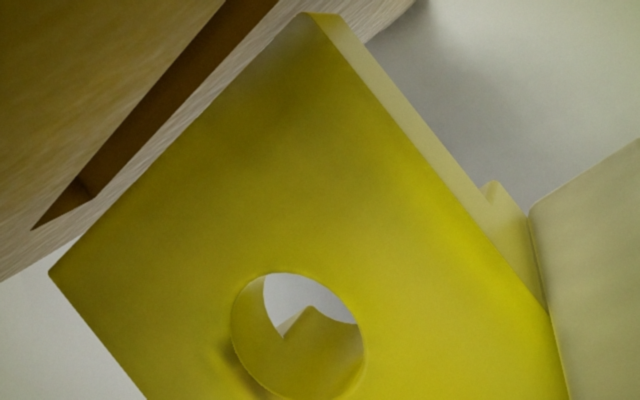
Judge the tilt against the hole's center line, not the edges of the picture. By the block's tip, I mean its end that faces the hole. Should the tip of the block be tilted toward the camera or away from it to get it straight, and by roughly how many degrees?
Toward the camera, 4°
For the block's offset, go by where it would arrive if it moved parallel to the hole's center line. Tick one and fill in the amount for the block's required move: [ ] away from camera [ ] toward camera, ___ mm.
Away from camera, 2.6 mm
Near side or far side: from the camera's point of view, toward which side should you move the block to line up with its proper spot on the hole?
Far side
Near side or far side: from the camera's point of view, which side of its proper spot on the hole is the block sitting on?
Near side
